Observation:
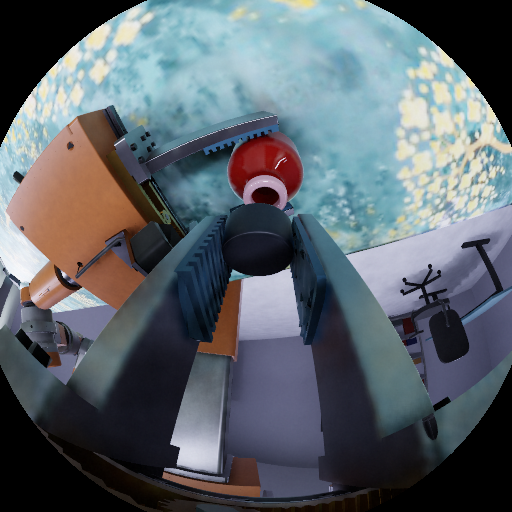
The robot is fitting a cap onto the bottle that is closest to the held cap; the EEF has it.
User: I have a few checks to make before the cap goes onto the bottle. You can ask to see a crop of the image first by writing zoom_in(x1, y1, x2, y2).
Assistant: zoom_in(200, 130, 340, 270)
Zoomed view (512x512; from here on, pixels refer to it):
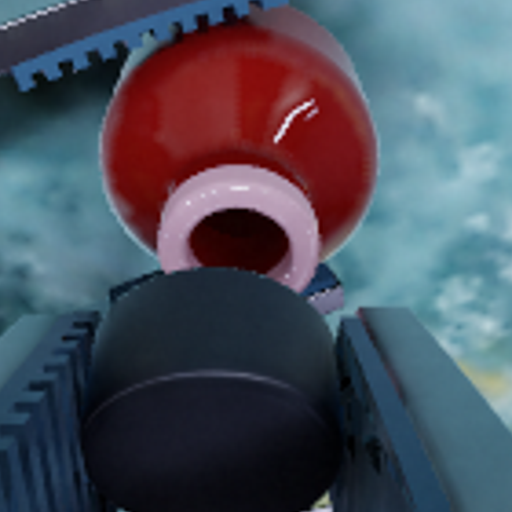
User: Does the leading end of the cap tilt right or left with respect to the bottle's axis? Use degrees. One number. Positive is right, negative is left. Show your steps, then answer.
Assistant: Leading end at [214, 363]
10 mm back along its center line: [211, 435]
If it were straight, that would be at [211, 437]
The difference has a component of 0.1 px right
At about 10.36 px/mm, that's 0.1 / 10.36 = 0.0 mm
Its back end leans asin(0.0 / 10) = 0° that way
Answer: 0
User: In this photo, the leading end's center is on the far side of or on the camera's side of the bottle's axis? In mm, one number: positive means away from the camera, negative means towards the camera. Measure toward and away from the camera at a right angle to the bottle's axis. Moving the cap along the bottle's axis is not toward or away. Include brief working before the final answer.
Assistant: Leading end at [214, 363], bottle at [237, 256]
Gap along the axis ≈ 23.6 mm
Pushed straight on, it lands at [220, 237]
Its miss has a component of 18.6 px towards the camera
Scale that way ≈ 6.12 px/mm
Offset = 18.6 / 6.12 = 3.0 mm
Answer: -3.0
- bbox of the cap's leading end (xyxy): [93, 264, 336, 442]
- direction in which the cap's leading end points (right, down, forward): [0.04, -0.78, 0.62]
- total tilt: 1°
